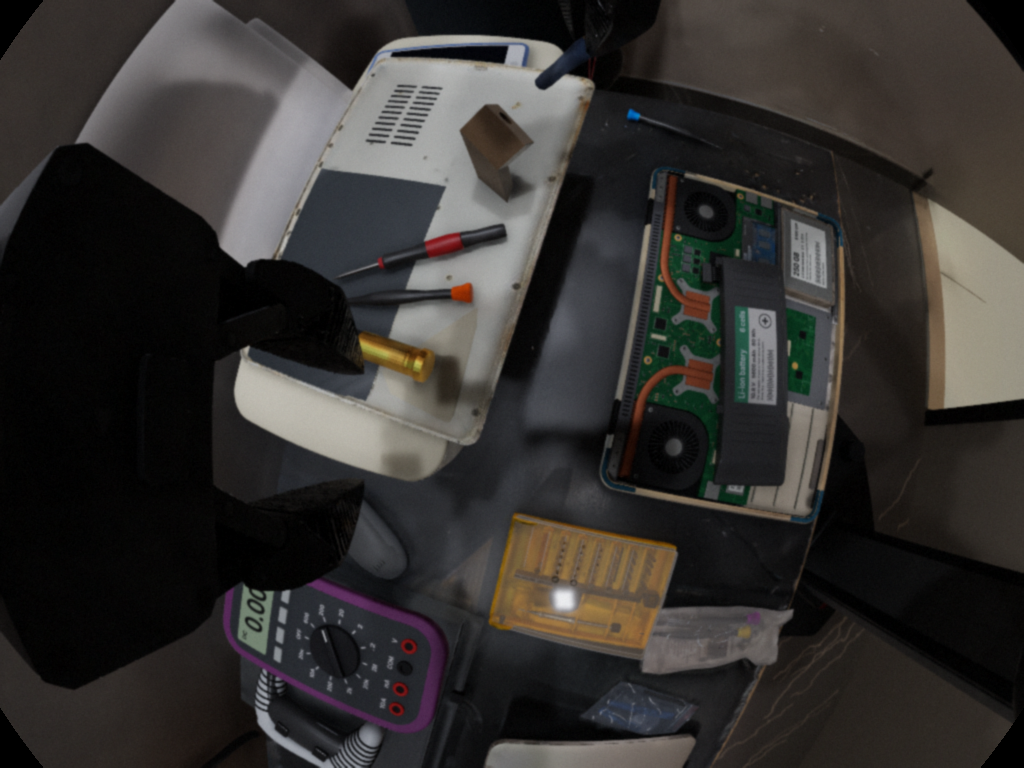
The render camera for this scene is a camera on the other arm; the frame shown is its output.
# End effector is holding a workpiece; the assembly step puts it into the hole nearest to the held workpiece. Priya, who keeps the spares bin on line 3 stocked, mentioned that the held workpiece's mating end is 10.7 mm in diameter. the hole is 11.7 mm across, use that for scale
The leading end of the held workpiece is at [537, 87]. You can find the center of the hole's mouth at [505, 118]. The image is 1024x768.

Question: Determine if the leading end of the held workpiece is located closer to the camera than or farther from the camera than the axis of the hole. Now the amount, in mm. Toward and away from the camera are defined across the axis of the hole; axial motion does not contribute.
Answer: Hard to tell from this view: probably between 15 mm closer and 2 mm closer. A closer look or another angle would help.

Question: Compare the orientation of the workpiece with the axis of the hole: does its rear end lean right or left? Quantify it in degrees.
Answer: 0 deg

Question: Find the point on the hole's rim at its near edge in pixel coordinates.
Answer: [504, 119]

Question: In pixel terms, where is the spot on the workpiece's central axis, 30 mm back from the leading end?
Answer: [572, 58]

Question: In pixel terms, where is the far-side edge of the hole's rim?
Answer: [507, 116]

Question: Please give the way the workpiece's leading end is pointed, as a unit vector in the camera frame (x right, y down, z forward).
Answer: [-0.70, 0.42, 0.58]

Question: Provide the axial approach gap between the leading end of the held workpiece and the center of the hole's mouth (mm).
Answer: 31 mm

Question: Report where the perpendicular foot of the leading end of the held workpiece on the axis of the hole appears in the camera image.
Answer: [539, 87]

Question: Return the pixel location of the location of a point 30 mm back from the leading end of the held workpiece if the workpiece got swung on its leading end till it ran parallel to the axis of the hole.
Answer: [572, 57]

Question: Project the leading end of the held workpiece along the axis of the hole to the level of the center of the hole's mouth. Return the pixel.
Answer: [503, 117]
